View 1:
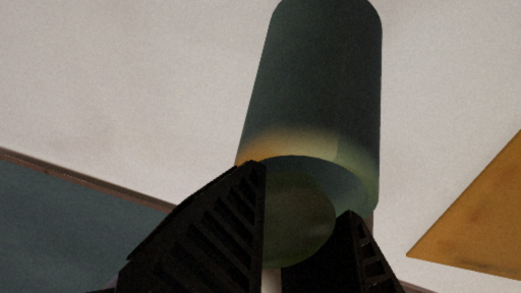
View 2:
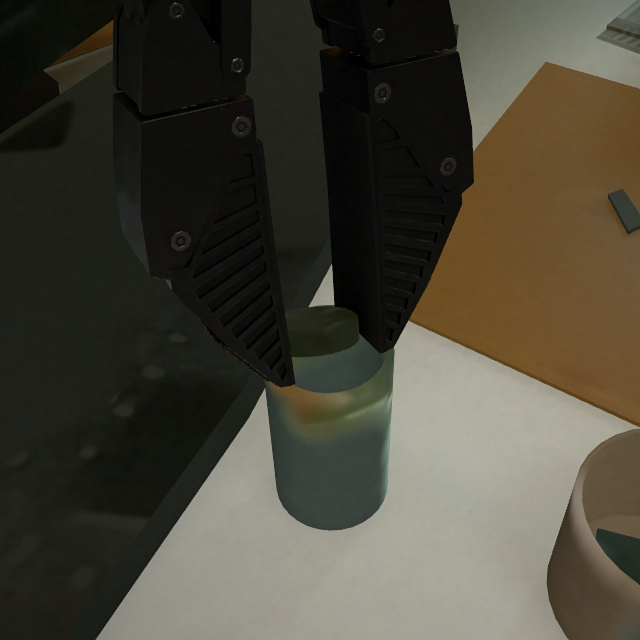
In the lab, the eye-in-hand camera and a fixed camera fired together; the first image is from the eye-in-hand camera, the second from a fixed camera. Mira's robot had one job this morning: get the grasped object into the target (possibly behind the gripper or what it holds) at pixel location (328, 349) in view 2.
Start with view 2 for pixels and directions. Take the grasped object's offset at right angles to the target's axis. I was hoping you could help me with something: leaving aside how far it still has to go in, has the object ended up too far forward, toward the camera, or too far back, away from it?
forward

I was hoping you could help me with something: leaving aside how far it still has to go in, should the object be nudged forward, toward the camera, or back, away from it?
back

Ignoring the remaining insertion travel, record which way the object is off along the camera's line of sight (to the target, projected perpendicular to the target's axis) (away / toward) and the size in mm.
Toward, 4.1 mm

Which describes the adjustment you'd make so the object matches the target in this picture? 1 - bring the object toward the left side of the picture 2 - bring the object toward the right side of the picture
2

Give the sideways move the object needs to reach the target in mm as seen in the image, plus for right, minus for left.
+4.2 mm

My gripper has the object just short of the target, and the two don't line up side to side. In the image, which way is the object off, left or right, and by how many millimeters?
Left, 4.2 mm

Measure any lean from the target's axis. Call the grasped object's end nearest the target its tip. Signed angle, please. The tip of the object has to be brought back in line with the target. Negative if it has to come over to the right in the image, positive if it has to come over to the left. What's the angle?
3.0°

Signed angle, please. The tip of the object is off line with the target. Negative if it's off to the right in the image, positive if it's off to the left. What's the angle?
-3.0°

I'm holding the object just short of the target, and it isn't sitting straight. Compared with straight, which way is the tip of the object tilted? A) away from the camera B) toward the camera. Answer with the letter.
B

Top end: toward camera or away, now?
away

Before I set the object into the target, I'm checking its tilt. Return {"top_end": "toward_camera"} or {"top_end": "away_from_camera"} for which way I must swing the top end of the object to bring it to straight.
{"top_end": "toward_camera"}
